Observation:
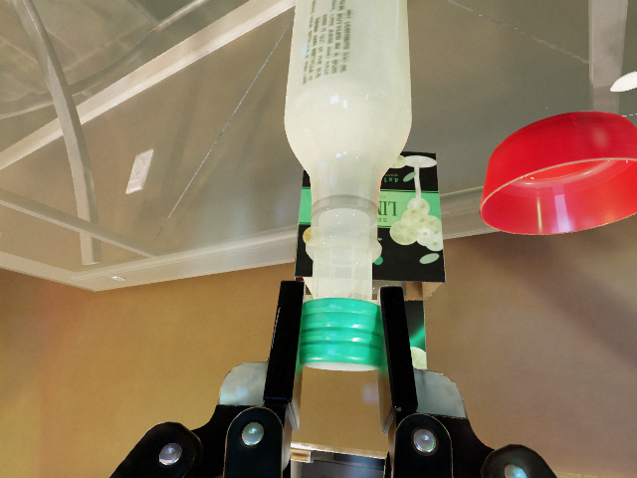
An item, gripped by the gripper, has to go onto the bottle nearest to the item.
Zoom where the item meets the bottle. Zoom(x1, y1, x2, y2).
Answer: zoom(280, 240, 410, 370)
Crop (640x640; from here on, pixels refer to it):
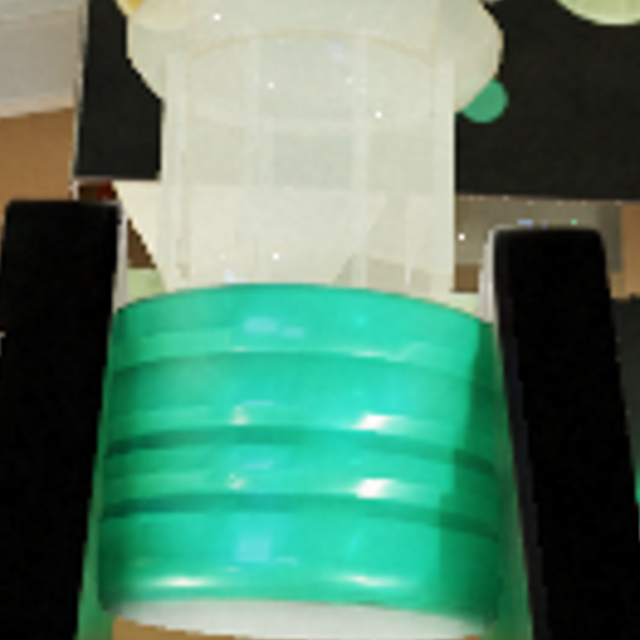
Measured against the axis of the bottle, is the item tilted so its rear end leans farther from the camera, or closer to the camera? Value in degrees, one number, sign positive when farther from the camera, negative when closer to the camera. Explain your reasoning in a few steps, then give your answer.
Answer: Leading end at [303, 331]
10 mm back along its center line: [297, 492]
If it were straight, that would be at [297, 493]
The difference has a component of 0.5 px closer to the camera
At about 2.29 px/mm, that's 0.5 / 2.29 = 0.2 mm
Its rear end leans asin(0.2 / 10) = 1° that way, so its leading end points farther from the camera
So: -1
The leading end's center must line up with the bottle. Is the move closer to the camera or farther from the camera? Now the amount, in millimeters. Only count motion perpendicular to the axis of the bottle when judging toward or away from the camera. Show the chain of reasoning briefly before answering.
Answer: Leading end at [303, 331], bottle at [305, 282]
Gap along the axis ≈ 3.9 mm
Pushed straight on, it lands at [305, 271]
Its miss has a component of 11.6 px closer to the camera
Scale that way ≈ 3.76 px/mm
Offset = 11.6 / 3.76 = 3.1 mm
So: 3.1 mm farther
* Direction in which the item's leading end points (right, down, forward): [0.06, -0.92, 0.39]
